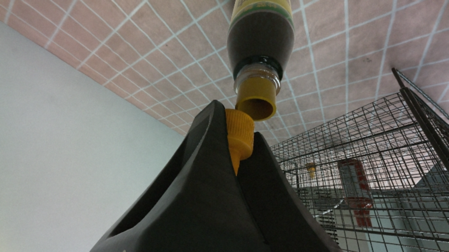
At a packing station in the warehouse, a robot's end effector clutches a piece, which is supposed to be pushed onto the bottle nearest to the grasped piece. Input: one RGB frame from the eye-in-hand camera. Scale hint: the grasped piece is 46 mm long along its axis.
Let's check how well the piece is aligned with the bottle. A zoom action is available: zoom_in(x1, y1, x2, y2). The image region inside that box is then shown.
zoom_in(120, 40, 270, 190)
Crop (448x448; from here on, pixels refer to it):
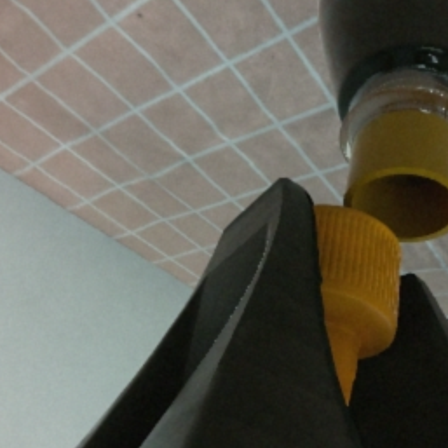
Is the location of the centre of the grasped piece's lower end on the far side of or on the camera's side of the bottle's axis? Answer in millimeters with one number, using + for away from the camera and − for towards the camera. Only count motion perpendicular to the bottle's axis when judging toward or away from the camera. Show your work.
Leading end at (330, 252), bottle at (403, 209)
Gap along the axis ≈ 6.5 mm
Pushed straight on, it lands at (333, 228)
Its miss has a component of 25.7 px away from the camera
Scale that way ≈ 2.71 px/mm
Offset = 25.7 / 2.71 = 9.5 mm
=> +9.5
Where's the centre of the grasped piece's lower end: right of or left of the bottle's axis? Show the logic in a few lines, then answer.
Leading end at (330, 252), bottle at (403, 209)
Gap along the axis ≈ 6.5 mm
Pushed straight on, it lands at (333, 228)
Its miss has a component of 66.8 px left
Scale that way ≈ 4.6 px/mm
Offset = 66.8 / 4.6 = 14.5 mm
=> left
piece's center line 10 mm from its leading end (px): (325, 289)
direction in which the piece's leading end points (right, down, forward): [0.13, -0.79, 0.60]
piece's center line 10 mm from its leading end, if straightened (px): (324, 291)
